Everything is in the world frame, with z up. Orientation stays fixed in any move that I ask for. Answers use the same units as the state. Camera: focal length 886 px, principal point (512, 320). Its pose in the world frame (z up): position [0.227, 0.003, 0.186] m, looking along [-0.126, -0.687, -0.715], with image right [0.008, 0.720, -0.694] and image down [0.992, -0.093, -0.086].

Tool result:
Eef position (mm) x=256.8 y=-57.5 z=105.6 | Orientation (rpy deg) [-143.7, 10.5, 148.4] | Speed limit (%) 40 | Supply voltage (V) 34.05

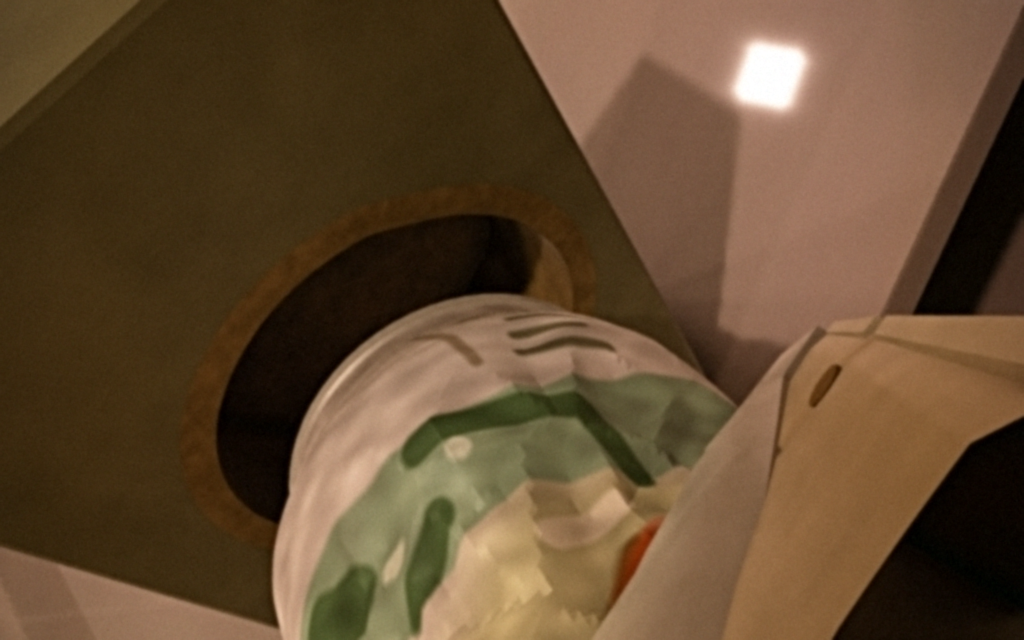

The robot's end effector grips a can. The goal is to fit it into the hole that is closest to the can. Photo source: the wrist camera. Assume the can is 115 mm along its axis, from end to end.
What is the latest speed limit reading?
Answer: 40%
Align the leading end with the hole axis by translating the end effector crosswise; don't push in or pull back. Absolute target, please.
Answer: x=256.7 y=-57.4 z=105.2
